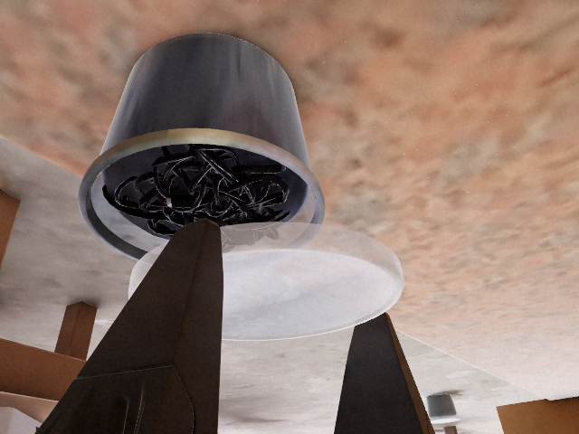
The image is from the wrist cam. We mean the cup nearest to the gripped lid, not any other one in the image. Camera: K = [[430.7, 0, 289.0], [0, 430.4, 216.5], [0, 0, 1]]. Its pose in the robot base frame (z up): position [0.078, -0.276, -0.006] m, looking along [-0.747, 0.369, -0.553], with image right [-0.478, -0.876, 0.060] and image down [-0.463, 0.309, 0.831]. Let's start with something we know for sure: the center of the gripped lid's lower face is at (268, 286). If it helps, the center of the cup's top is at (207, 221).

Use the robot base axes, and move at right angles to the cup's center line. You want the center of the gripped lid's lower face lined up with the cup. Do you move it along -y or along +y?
+y
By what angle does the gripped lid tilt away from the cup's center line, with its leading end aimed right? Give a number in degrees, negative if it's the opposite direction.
0
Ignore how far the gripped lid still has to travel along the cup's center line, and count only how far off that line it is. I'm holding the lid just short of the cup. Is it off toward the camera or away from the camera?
It's off away from the camera.
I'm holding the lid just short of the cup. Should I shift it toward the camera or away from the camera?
I should shift it toward the camera.
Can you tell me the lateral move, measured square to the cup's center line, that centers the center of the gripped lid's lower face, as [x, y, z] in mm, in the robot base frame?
[13.7, 14.6, 0.0]
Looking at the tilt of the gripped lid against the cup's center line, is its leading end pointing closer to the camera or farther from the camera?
closer
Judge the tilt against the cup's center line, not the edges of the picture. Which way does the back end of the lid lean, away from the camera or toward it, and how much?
Away from the camera, 3 degrees.
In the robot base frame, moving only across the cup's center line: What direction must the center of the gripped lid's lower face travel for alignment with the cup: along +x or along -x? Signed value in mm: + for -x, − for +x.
-14
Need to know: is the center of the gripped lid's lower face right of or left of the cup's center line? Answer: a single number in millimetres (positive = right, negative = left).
20
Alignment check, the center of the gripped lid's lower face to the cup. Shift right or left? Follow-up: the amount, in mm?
left, 20 mm
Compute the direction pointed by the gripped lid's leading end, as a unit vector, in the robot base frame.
[0.05, -0.03, -1.00]
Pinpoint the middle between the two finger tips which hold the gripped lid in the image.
(302, 278)
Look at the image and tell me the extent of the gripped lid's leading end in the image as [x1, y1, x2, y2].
[130, 221, 401, 324]
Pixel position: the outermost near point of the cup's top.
(199, 136)
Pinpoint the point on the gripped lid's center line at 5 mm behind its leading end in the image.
(269, 301)
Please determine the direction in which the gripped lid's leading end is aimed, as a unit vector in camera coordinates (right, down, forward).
[-0.06, -0.86, 0.50]
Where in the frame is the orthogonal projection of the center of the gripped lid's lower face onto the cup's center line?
(203, 283)
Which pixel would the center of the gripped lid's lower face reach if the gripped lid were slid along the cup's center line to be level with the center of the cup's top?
(266, 227)
